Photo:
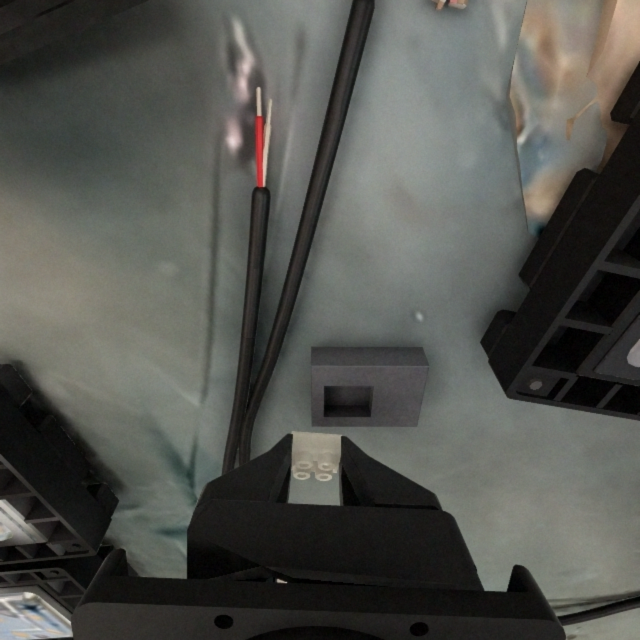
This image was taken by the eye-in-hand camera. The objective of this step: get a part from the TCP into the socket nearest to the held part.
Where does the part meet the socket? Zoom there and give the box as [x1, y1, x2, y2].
[220, 350, 440, 570]
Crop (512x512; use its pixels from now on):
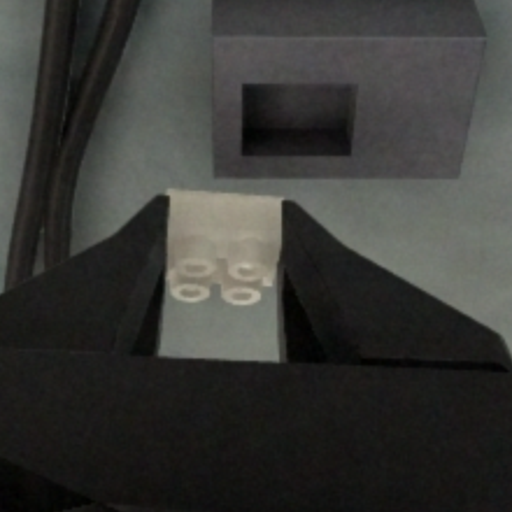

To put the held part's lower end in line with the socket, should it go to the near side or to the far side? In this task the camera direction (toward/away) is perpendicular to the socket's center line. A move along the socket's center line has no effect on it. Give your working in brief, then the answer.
Leading end at [220, 215], socket at [297, 121]
Gap along the axis ≈ 18.8 mm
Pushed straight in, it lands at [221, 147]
Its miss has a component of 24.5 px to the far side
Scale that way ≈ 3.18 px/mm
Offset = 24.5 / 3.18 = 7.7 mm
Answer: near side

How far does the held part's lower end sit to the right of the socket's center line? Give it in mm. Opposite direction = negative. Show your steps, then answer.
Leading end at [220, 215], socket at [297, 121]
Gap along the axis ≈ 18.8 mm
Pushed straight in, it lands at [221, 147]
Its miss has a component of 77.2 px left
Scale that way ≈ 4.47 px/mm
Offset = 77.2 / 4.47 = 17.3 mm
Answer: -17.3

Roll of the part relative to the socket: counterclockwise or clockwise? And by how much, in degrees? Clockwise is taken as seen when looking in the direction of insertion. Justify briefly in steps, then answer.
Across its leading end, its midline runs from [164, 211] to [276, 219]
Matched to the socket, that would run from [164, 214] to [276, 215]
So it's rolled about 7° clockwise
Answer: clockwise, 7°

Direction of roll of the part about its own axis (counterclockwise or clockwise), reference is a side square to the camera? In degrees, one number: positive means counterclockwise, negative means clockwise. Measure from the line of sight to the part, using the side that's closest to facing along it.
-6

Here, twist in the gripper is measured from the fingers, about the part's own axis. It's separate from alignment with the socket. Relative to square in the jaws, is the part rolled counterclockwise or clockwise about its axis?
clockwise

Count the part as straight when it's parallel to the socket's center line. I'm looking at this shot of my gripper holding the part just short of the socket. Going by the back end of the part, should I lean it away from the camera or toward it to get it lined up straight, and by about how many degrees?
Toward the camera, 10°

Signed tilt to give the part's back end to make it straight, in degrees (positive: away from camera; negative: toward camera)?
-10°

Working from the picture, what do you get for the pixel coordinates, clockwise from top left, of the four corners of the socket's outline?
[241, 83], [358, 84], [350, 156], [240, 156]

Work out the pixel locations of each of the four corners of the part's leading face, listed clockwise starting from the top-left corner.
[167, 185], [283, 193], [269, 242], [160, 235]

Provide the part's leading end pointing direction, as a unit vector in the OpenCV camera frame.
[0.01, -0.69, 0.73]

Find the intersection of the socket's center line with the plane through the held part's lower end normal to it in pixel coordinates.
[303, 188]

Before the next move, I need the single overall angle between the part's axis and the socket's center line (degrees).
10°
